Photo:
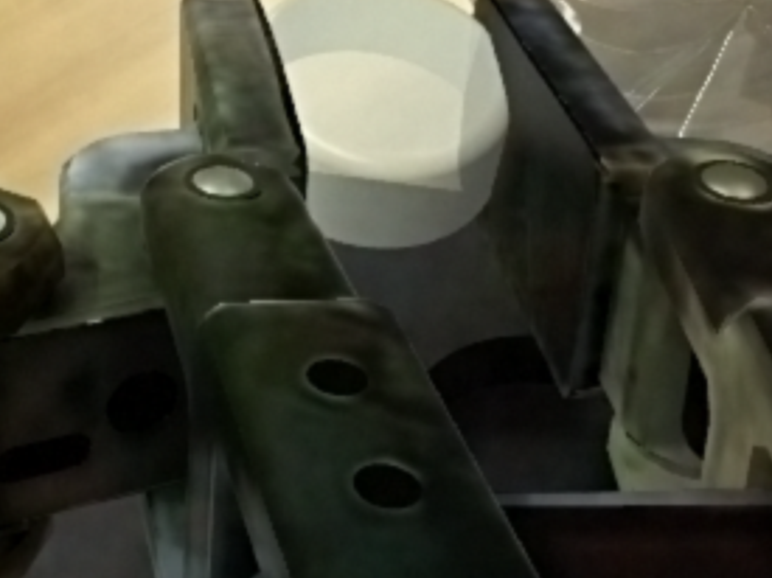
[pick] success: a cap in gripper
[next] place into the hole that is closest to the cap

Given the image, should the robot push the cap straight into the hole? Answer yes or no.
No. Swing the cap's rear end 10° to the left and 12° further from the camera, pivoting on its leading end. Shift the cap 16.0 mm to the right and 1.7 mm nearer to the camera. Then guide it straight in.

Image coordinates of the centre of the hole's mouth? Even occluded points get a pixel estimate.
(537, 423)

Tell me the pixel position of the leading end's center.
(366, 144)

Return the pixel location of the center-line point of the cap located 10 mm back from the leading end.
(379, 72)

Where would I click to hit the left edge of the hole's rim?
(407, 418)

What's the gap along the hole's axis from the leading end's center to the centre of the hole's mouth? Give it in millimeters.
33.9 mm

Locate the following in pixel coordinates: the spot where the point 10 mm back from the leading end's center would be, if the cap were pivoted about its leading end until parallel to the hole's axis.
(361, 57)

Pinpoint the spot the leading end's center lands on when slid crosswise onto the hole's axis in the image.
(536, 155)

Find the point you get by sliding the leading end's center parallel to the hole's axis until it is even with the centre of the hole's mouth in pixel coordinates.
(380, 405)
